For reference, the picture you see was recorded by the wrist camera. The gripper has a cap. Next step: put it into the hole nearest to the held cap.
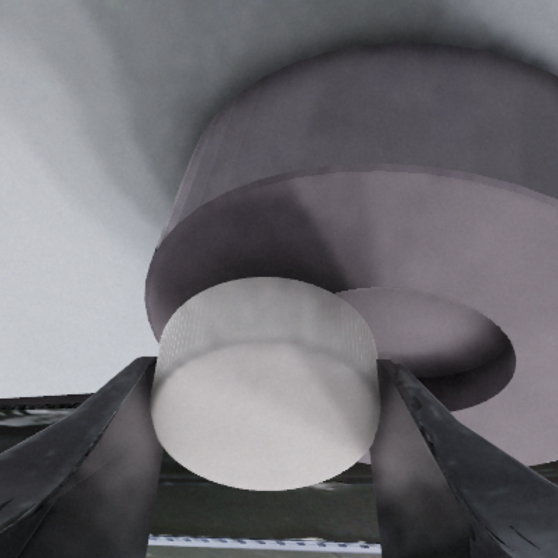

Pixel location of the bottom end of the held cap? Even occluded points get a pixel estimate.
(268, 360)
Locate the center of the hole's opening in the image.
(397, 357)
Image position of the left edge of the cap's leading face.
(158, 352)
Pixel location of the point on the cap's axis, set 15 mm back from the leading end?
(265, 419)
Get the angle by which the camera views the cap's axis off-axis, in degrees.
46°
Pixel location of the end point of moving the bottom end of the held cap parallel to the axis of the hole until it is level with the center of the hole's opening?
(276, 326)
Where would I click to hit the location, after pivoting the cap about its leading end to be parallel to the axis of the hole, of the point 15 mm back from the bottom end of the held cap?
(251, 429)
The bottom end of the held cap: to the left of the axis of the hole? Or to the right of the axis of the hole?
Left
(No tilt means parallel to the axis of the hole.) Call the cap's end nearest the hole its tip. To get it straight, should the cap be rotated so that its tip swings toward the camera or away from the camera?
Toward the camera
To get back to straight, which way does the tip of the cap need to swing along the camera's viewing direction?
Toward the camera
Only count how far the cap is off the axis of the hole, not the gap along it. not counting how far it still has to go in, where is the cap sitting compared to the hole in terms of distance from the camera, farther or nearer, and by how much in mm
nearer, 3.3 mm
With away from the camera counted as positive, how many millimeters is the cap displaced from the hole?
-3.3 mm
